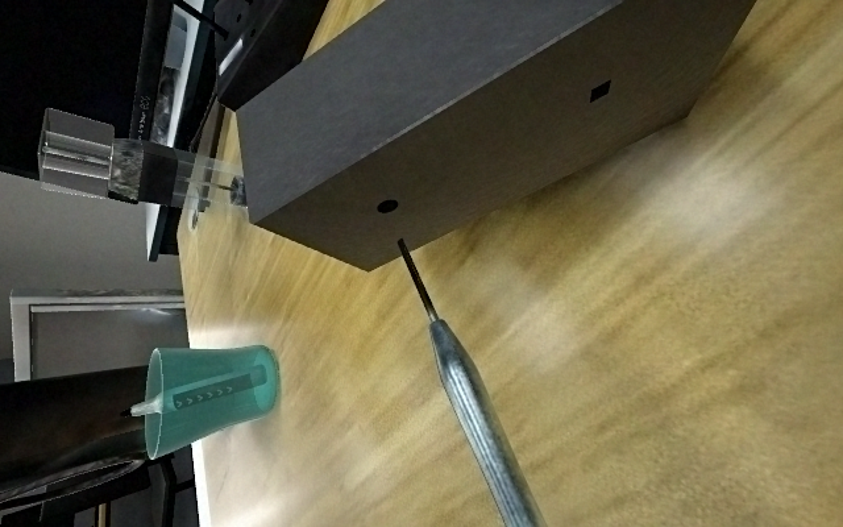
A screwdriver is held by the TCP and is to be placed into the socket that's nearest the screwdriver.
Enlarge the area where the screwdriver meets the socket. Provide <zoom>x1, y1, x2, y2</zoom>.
<zoom>290, 120, 520, 350</zoom>
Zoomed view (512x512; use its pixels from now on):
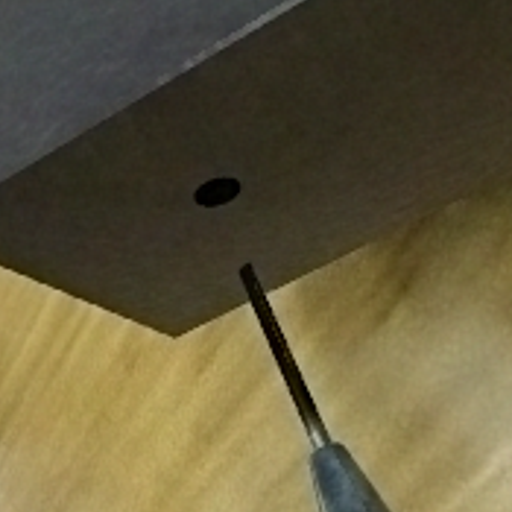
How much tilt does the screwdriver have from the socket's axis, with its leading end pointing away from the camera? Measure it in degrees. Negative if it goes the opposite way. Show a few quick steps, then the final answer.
If it were straight, the screwdriver would be seen about 63° from end-on
It's seen about 51° from end-on
Its back end leans 63 - 51 = 12° closer to the camera, so its leading end points farther from the camera
Answer: 12
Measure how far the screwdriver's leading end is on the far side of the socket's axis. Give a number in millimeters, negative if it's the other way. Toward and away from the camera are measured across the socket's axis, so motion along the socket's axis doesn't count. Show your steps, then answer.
Leading end at (244, 267), socket at (217, 192)
Gap along the axis ≈ 11.2 mm
Pushed straight in, it lands at (218, 190)
Its miss has a component of 2.1 px closer to the camera
Scale that way ≈ 4.59 px/mm
Offset = 2.1 / 4.59 = 0.5 mm
Answer: -0.5
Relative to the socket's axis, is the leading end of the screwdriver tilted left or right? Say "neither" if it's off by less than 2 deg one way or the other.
left
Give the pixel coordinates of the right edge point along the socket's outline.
(240, 185)
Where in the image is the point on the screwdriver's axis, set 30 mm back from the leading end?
(347, 499)
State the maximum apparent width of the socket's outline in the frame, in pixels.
48 px
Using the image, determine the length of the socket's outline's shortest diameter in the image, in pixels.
27 px
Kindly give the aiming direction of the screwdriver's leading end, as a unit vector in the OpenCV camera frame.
[-0.36, -0.76, 0.55]
